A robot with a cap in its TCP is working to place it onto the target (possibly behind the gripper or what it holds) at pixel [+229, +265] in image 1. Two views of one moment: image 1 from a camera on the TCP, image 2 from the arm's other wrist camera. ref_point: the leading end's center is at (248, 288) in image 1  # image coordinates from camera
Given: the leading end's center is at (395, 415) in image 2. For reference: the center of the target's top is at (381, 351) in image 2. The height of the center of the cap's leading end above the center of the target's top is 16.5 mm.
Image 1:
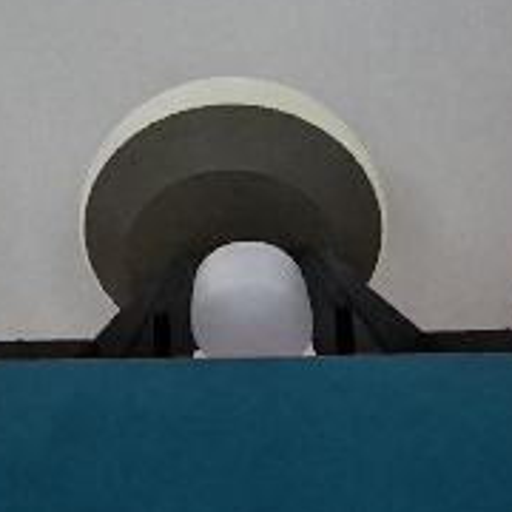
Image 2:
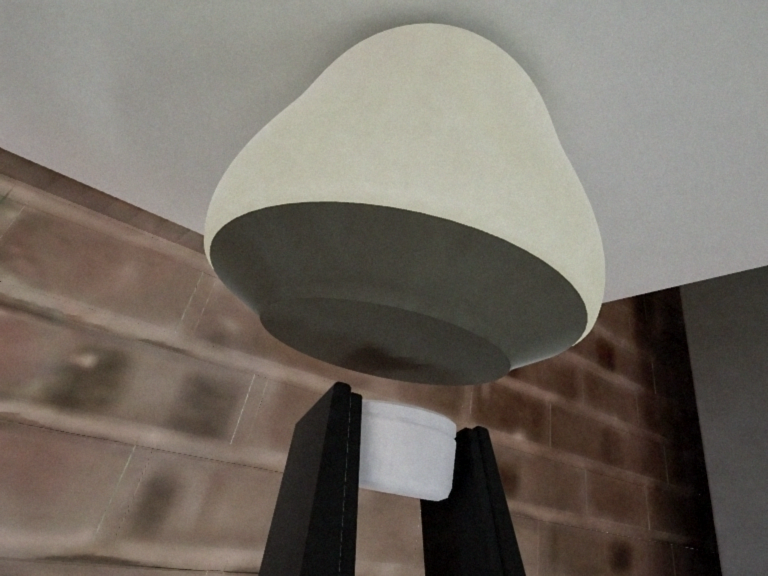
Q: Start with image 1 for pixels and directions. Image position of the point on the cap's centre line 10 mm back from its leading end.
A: (250, 311)
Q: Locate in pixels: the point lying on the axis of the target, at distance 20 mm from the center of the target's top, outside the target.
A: (231, 311)
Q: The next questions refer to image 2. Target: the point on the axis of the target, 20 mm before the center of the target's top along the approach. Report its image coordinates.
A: (366, 424)
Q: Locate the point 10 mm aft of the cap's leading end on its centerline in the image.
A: (390, 456)
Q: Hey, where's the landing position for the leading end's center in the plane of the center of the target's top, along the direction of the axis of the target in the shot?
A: (406, 355)
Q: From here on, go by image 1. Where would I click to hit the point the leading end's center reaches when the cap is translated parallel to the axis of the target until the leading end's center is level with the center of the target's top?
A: (245, 252)
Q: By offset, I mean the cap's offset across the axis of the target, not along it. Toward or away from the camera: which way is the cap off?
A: Toward the camera
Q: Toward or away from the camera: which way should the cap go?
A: Away from the camera
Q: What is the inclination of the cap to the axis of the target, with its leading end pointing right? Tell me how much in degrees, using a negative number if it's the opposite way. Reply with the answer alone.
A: 0
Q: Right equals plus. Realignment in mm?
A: -5.3 mm
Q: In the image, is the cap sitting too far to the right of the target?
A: Yes
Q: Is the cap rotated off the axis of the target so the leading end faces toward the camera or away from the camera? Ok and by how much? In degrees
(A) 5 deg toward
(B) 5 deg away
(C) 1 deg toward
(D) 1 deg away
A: B
